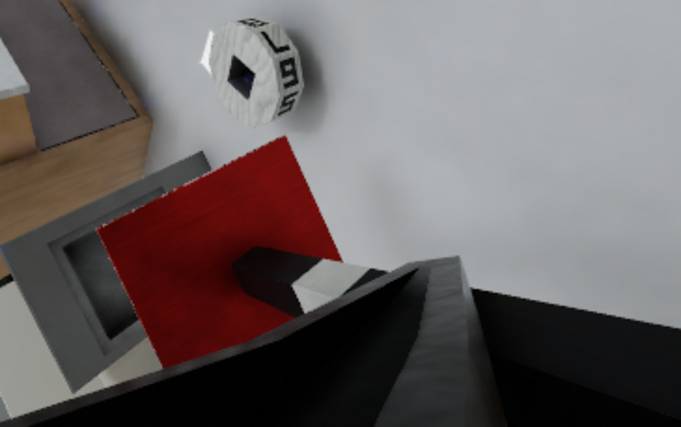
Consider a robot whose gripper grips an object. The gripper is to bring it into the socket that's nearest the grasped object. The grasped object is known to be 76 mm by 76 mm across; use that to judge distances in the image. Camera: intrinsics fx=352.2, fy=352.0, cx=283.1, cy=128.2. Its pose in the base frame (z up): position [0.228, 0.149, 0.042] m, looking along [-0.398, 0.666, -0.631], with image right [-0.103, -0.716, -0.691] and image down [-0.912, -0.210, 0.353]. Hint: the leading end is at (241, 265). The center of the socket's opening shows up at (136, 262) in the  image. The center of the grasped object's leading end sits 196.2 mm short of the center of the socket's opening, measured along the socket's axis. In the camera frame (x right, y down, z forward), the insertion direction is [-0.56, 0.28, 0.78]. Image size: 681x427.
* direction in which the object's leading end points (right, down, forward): [-0.50, 0.19, 0.84]
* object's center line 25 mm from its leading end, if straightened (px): (277, 267)
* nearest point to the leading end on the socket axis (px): (256, 269)
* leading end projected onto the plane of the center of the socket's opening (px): (128, 260)
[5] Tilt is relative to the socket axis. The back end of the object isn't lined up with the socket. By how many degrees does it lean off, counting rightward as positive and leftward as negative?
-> -4°
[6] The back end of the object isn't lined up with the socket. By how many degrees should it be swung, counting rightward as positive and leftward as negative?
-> +4°
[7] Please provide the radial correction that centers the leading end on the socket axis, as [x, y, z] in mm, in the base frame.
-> [-4.1, -2.4, -4.6]
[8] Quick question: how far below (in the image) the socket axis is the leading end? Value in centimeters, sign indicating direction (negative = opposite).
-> -0.15
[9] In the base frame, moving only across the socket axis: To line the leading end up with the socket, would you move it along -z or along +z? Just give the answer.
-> -z
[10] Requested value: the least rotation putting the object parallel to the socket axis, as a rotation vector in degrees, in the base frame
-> [6, 3, 3]
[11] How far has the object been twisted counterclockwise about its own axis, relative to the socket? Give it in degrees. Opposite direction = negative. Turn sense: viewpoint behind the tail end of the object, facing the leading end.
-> -1
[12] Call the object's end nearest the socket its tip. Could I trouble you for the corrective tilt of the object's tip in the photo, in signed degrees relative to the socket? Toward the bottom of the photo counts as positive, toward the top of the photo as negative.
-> +6°
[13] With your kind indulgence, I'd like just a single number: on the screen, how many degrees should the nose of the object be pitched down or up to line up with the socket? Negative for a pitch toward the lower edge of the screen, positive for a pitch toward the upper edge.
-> -6°
